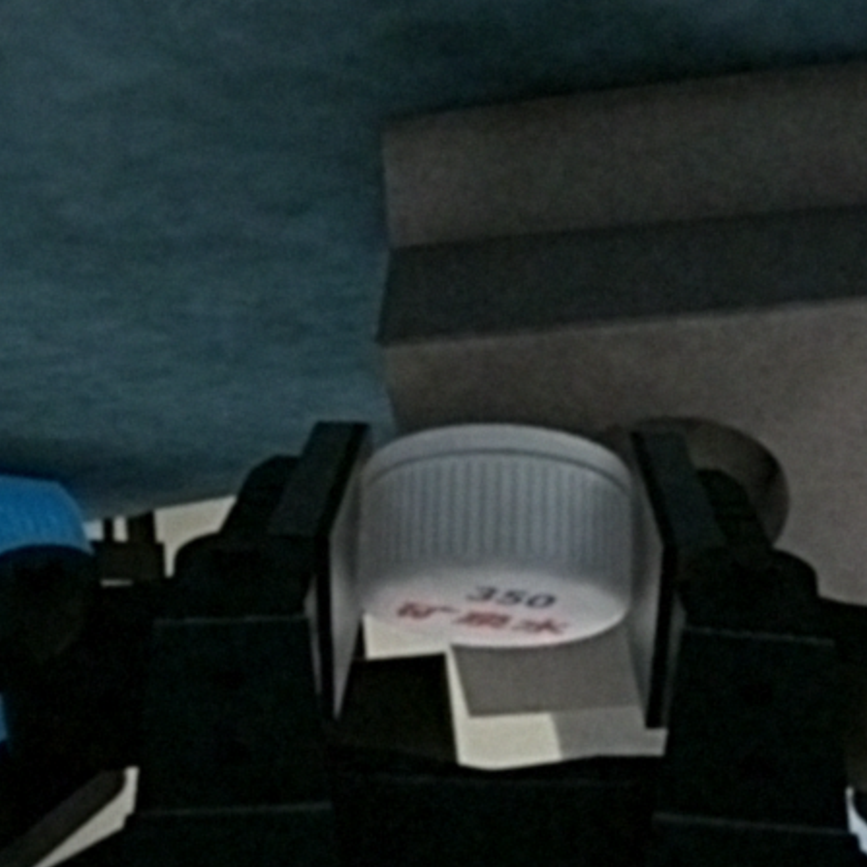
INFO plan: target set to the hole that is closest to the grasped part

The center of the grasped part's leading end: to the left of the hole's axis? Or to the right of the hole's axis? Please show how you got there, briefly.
Leading end at [496, 481], hole at [659, 515]
Gap along the axis ≈ 15.8 mm
Pushed straight in, it lands at [498, 399]
Its miss has a component of 154.6 px to the left
Scale that way ≈ 7.18 px/mm
Offset = 154.6 / 7.18 = 21.5 mm
So: Left

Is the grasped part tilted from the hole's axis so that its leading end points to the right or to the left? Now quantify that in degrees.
Right, 3 degrees

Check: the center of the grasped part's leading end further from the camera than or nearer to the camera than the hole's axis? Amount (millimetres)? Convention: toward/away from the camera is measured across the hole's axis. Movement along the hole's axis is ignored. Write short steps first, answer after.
Leading end at [496, 481], hole at [659, 515]
Gap along the axis ≈ 15.8 mm
Pushed straight in, it lands at [498, 399]
Its miss has a component of 125.8 px nearer to the camera
Scale that way ≈ 5.23 px/mm
Offset = 125.8 / 5.23 = 24.1 mm
So: Nearer, 24.1 mm

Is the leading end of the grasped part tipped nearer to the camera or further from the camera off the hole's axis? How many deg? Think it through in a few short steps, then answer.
Leading end at [496, 481]
10 mm back along its center line: [494, 557]
If it were straight, that would be at [495, 540]
The difference has a component of 22.1 px further from the camera
At about 5.73 px/mm, that's 22.1 / 5.73 = 3.9 mm
Its back end leans asin(3.9 / 10) = 23° that way, so its leading end points nearer to the camera
So: Nearer, 23 degrees

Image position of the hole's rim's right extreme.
[790, 506]

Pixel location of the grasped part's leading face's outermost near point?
[481, 423]

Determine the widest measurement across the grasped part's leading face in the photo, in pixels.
266 px

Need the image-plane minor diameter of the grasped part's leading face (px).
106 px

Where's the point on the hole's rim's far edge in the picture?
[659, 601]

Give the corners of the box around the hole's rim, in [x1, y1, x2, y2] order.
[528, 416, 790, 601]

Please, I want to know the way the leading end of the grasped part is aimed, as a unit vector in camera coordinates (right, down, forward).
[0.01, -0.86, 0.51]
